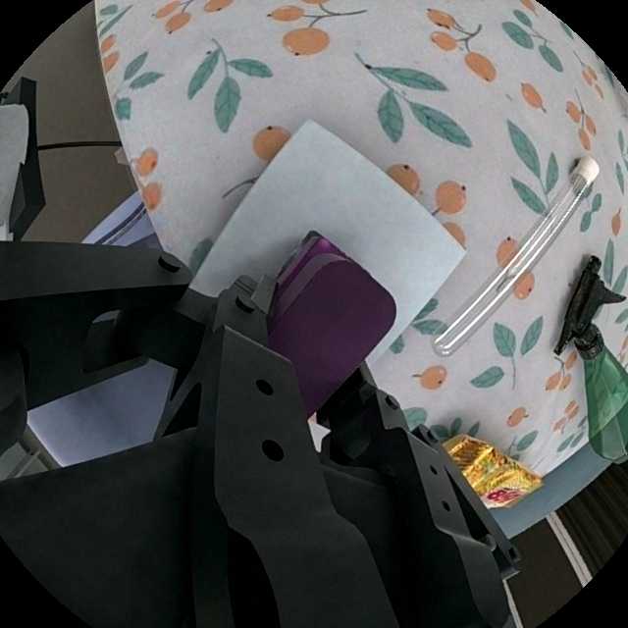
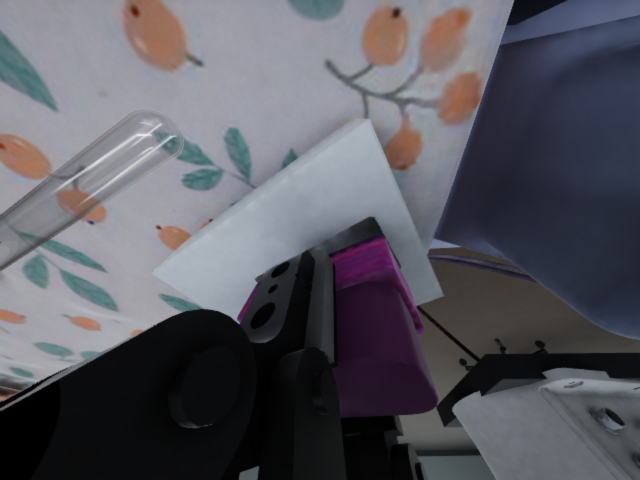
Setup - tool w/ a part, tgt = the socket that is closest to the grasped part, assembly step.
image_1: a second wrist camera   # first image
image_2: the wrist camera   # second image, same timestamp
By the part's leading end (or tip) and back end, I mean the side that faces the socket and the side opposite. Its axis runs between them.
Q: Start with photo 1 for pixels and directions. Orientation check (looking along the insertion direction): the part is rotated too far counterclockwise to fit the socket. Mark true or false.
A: False

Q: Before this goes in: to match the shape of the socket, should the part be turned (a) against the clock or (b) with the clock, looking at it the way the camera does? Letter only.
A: a

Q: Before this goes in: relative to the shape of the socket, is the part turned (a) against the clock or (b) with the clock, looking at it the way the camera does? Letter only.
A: b

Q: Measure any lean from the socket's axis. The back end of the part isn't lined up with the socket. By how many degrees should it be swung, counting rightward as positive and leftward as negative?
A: -7.5°

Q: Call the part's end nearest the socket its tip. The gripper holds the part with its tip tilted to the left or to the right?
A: The tip is tilted to the left.

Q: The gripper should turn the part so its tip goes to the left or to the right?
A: So the tip goes to the right.

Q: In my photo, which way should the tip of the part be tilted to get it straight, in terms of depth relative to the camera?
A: Toward the camera

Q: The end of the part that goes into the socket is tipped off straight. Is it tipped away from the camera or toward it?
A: away

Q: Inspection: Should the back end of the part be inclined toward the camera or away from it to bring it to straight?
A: The back end should be inclined 2.4° away from the camera.
